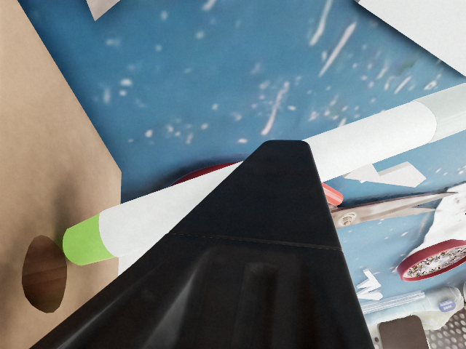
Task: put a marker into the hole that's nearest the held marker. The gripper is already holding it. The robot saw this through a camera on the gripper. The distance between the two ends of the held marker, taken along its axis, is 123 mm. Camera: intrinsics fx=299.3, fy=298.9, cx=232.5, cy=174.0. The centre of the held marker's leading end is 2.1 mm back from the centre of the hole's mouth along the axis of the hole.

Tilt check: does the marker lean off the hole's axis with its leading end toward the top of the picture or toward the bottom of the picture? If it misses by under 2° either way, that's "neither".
down

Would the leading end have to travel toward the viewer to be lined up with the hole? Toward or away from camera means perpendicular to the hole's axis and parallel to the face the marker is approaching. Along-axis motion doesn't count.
yes

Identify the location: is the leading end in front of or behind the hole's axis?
behind

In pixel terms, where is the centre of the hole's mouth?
[47, 273]

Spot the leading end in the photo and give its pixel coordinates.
[71, 247]

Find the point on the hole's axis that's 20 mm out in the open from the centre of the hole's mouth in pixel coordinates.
[137, 252]

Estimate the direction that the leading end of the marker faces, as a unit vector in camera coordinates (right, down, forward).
[-0.94, 0.34, -0.07]

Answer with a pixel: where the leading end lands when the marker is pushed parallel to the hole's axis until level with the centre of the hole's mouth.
[63, 249]

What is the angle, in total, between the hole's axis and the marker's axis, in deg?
8
